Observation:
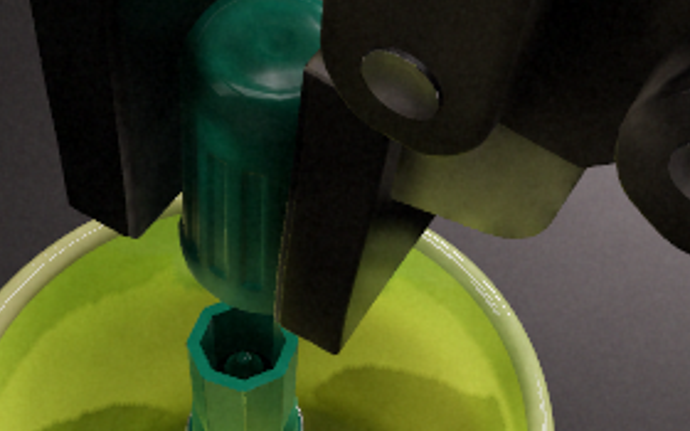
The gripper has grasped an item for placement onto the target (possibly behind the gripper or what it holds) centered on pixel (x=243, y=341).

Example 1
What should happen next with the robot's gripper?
Shift the item 2.9 mm left. Then slide it straight on.
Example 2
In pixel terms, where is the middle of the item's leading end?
(270, 240)
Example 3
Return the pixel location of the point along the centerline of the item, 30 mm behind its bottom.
(274, 67)
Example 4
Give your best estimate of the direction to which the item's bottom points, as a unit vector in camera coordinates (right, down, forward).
[-0.27, 0.44, 0.86]
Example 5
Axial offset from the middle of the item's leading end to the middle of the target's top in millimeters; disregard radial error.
25.3 mm
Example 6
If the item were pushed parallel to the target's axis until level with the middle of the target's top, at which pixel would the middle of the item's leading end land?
(268, 340)
